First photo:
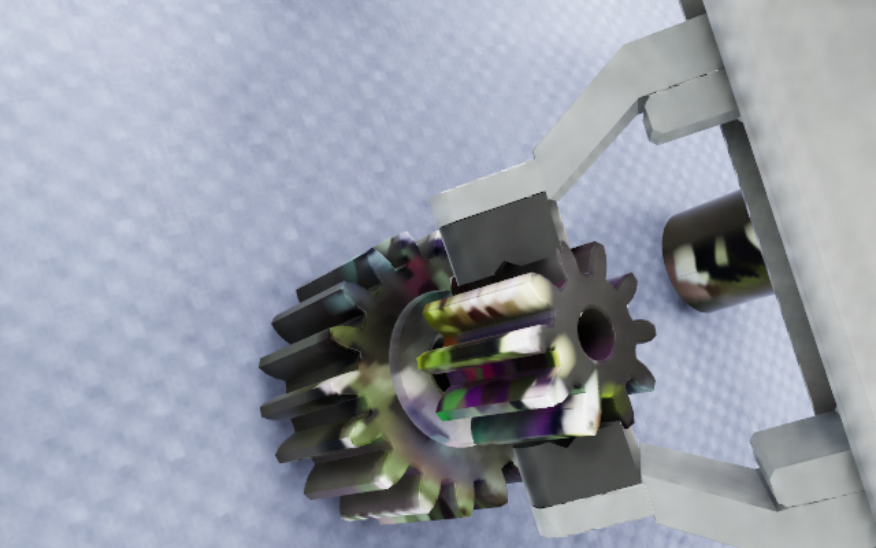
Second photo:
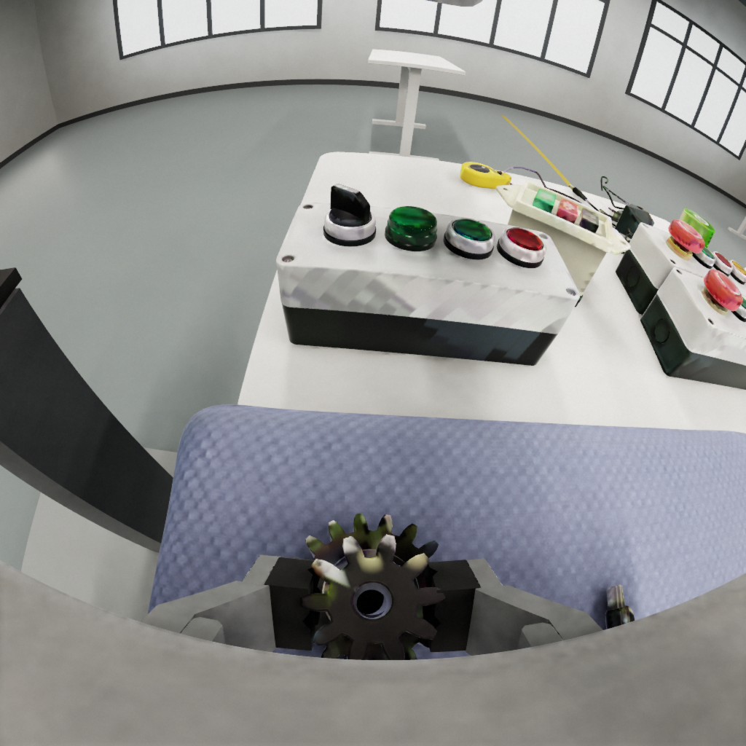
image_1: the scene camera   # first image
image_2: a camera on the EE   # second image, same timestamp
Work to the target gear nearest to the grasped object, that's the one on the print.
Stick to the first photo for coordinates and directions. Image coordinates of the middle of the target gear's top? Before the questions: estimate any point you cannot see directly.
(461, 364)
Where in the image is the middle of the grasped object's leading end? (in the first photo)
(484, 357)
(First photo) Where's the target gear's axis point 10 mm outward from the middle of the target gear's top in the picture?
(500, 353)
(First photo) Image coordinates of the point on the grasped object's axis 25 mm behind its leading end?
(596, 334)
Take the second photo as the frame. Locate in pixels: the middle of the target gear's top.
(371, 594)
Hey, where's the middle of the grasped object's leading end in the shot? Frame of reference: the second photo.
(371, 603)
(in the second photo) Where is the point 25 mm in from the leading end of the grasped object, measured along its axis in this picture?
(372, 600)
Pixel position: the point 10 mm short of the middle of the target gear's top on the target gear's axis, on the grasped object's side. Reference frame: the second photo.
(374, 593)
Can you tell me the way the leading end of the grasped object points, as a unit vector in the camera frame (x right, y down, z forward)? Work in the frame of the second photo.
[-0.01, 0.60, 0.80]
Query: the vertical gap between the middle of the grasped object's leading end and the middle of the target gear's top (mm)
3.2 mm
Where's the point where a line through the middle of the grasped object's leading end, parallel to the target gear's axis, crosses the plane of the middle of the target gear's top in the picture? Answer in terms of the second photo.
(370, 603)
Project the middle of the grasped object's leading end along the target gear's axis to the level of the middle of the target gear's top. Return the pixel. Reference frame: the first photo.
(472, 361)
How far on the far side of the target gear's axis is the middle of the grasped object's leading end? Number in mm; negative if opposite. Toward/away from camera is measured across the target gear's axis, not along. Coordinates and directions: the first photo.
+2.7
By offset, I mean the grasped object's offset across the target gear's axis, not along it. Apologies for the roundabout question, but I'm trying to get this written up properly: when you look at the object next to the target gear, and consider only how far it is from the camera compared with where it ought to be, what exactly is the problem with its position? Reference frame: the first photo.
It's too far from the camera
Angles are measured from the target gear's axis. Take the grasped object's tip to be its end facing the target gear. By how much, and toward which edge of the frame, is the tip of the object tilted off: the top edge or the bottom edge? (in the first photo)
4° toward the top edge
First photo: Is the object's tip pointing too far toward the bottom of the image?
No
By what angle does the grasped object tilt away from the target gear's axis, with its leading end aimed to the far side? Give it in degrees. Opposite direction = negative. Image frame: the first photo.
0
